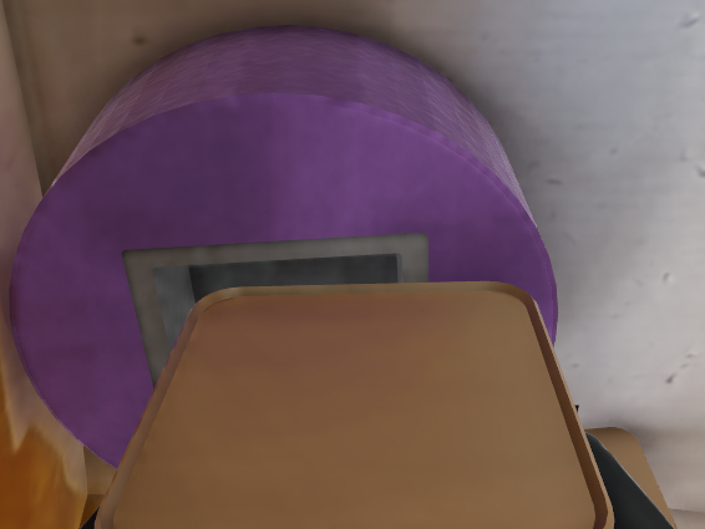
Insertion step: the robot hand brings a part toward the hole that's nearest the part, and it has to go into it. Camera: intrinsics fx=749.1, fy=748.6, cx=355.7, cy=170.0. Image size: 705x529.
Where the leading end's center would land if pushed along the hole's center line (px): (361, 265)
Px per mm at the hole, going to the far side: 3.8
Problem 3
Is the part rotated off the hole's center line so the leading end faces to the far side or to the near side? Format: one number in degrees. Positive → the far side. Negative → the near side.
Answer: 8
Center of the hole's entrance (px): (287, 344)
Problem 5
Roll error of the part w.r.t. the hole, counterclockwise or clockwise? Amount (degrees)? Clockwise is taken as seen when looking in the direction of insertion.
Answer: 0 degrees
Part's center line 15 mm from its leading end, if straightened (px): (372, 486)
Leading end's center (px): (368, 399)
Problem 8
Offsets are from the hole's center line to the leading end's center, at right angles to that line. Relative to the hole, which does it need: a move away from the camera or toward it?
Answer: away
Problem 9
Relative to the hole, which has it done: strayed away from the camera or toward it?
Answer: toward
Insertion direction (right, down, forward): [-0.02, -0.49, 0.87]
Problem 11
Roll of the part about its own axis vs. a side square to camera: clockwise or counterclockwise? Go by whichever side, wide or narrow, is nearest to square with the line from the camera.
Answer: Counterclockwise
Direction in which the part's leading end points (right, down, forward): [0.03, -0.35, 0.94]
